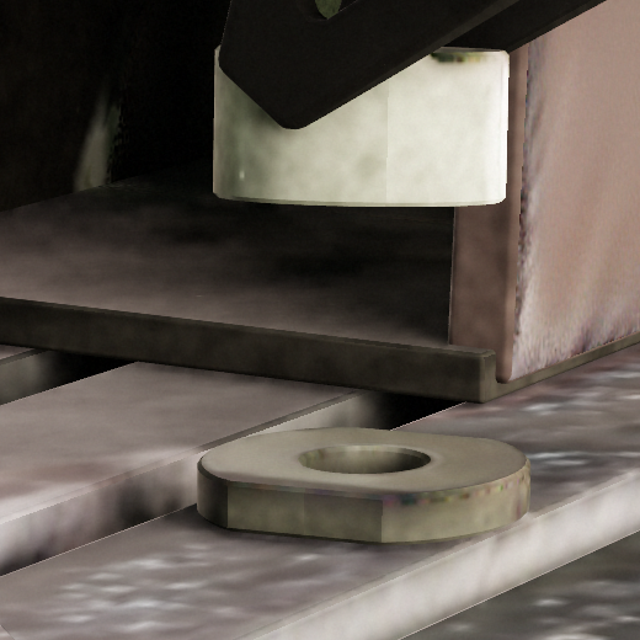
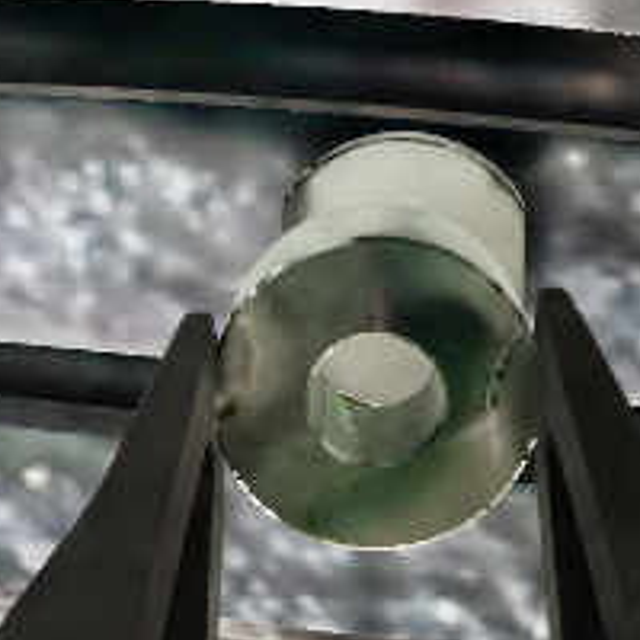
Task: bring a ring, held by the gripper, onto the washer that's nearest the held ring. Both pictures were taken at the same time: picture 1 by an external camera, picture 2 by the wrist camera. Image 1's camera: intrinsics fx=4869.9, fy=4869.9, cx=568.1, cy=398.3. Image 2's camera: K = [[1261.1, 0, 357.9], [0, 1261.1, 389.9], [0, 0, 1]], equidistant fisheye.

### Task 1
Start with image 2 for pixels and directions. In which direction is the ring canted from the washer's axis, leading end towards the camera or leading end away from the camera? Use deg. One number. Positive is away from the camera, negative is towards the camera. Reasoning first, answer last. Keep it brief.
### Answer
If it were straight, the ring would be seen about 20° from end-on
It's seen about 17° from end-on
Its tail end leans 20 - 17 = 3° towards the camera, so its leading end points away from the camera
Final answer: 3
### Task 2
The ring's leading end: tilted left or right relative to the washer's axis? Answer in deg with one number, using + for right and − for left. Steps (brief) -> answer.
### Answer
Leading end at (376,349)
20 mm back along its center line: (376,399)
If it were straight, that would be at (359,403)
The difference has a component of 15.3 px right
At about 8.33 px/mm, that's 15.3 / 8.33 = 1.8 mm
Its tail end leans asin(1.8 / 20) = 5° that way, so its leading end points left
Final answer: -5
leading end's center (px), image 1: (359,198)
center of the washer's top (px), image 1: (364,459)
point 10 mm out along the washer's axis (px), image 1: (363,388)
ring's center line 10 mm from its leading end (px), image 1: (360,125)
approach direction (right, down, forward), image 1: [0.00, 0.98, 0.20]
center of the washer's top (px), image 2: (402,278)
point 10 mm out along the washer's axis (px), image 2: (396,296)
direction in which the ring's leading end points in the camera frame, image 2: [0.02, -0.33, 0.94]
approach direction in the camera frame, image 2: [0.12, -0.36, 0.93]
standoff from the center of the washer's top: 36.7 mm
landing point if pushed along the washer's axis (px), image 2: (400,276)
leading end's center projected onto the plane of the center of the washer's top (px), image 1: (360,459)
